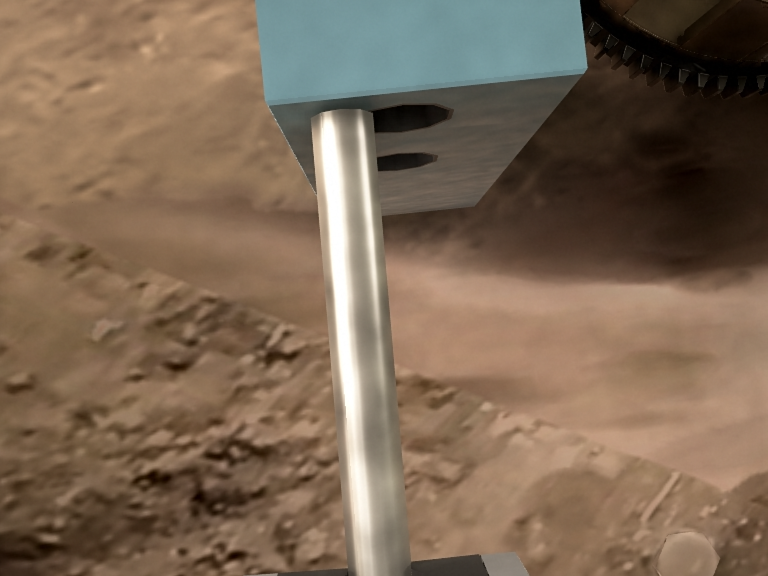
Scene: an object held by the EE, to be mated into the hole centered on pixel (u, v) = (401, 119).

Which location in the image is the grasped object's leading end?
(342, 118)

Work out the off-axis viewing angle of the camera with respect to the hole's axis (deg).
75°

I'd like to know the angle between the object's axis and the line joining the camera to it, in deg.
74°

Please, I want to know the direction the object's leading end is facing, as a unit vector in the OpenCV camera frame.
[-0.08, -1.00, 0.04]

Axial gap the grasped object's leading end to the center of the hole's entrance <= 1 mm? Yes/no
yes

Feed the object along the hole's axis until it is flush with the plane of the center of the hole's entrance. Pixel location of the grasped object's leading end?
(341, 113)

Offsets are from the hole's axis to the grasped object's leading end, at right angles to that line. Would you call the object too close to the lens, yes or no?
Yes

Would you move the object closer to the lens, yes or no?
No

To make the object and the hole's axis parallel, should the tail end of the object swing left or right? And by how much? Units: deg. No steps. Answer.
right, 1°

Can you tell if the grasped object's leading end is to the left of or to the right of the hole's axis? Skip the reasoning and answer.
left

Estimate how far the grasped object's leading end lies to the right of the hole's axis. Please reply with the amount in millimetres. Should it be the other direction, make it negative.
-8.4
